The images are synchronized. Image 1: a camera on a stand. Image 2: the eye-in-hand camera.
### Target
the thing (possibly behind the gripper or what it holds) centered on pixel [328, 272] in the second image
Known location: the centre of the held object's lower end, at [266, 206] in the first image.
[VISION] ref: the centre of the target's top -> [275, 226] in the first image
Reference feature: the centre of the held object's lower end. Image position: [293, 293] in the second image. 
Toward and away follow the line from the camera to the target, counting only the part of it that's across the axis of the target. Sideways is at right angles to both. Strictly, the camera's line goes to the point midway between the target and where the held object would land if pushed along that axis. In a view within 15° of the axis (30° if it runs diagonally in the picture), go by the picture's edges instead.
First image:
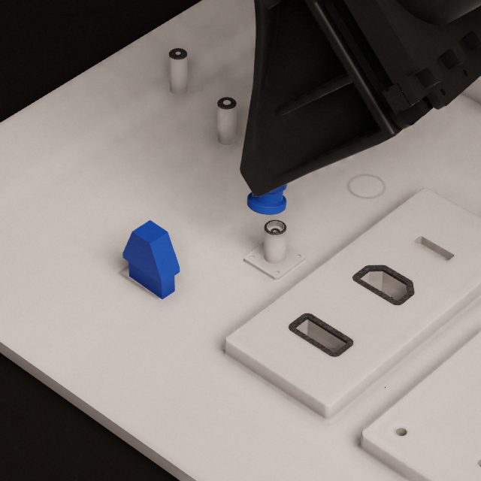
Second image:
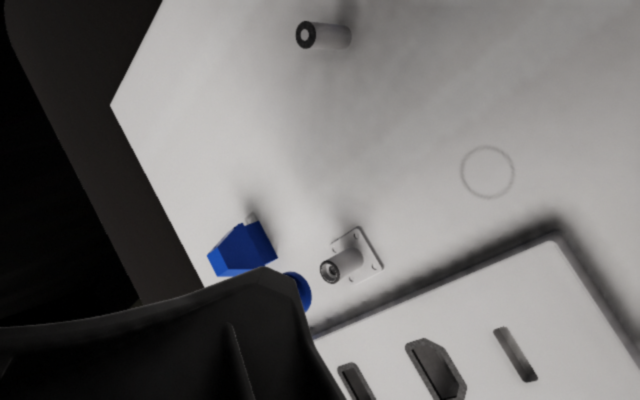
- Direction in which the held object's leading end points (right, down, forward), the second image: [0.50, -0.06, 0.86]
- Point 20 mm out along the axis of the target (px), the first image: [276, 185]
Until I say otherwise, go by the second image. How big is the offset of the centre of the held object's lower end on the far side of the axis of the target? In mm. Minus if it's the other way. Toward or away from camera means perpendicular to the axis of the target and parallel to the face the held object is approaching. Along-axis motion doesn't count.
5.3
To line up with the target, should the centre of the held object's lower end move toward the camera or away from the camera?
Toward
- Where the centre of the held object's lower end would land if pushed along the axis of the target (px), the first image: [265, 233]
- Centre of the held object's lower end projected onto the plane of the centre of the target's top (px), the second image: [319, 278]
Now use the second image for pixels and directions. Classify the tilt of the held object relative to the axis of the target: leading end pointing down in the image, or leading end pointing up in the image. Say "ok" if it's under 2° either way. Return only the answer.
Down
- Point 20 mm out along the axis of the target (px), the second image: [289, 296]
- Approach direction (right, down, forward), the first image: [0.00, 0.75, 0.66]
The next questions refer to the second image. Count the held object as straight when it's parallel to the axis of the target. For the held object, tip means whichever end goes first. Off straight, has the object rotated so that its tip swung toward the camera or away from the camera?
Away from the camera
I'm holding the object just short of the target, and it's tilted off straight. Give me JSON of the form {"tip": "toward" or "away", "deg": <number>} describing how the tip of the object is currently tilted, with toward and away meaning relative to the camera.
{"tip": "away", "deg": 13.1}
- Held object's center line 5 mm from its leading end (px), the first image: [267, 194]
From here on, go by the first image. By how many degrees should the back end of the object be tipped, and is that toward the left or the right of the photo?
5.1°, toward the left.
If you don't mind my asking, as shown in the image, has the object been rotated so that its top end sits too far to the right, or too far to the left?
Its top end sits 5.1° too far to the right.
